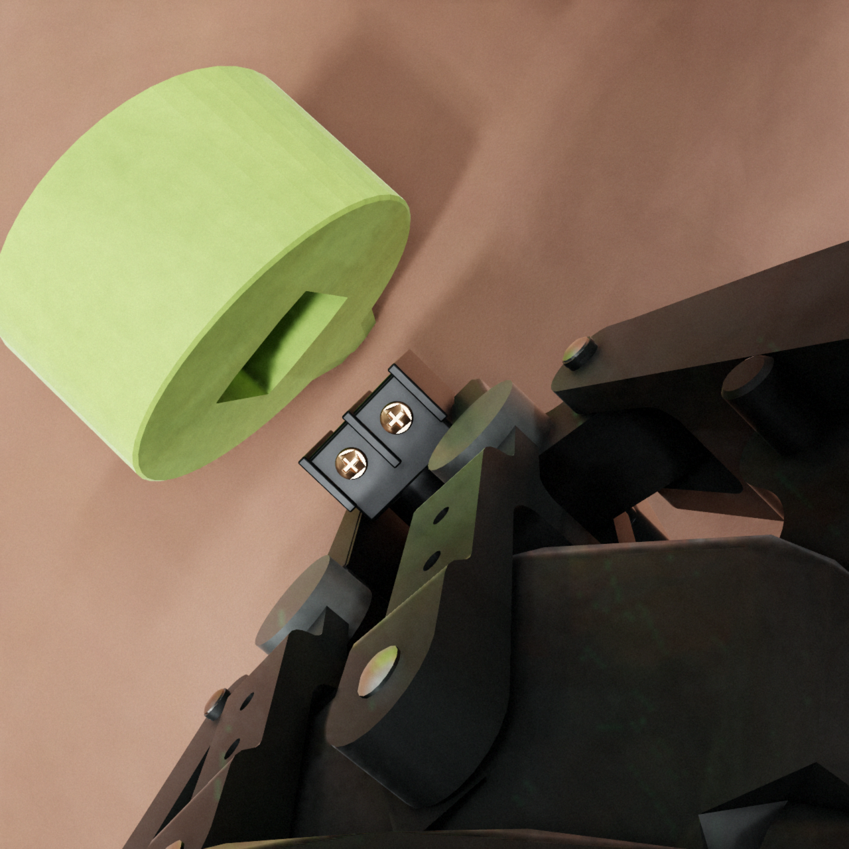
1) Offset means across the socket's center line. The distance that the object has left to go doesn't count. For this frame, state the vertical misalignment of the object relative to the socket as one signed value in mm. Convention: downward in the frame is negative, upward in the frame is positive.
+1.7 mm

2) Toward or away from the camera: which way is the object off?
Toward the camera

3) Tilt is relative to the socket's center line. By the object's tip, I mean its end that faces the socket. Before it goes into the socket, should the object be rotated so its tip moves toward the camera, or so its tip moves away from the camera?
It should be rotated so its tip moves away from the camera.

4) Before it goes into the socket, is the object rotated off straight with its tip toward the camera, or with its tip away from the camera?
It's rotated with its tip toward the camera.

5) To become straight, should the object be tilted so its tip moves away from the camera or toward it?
It should be tilted so its tip moves away from the camera.
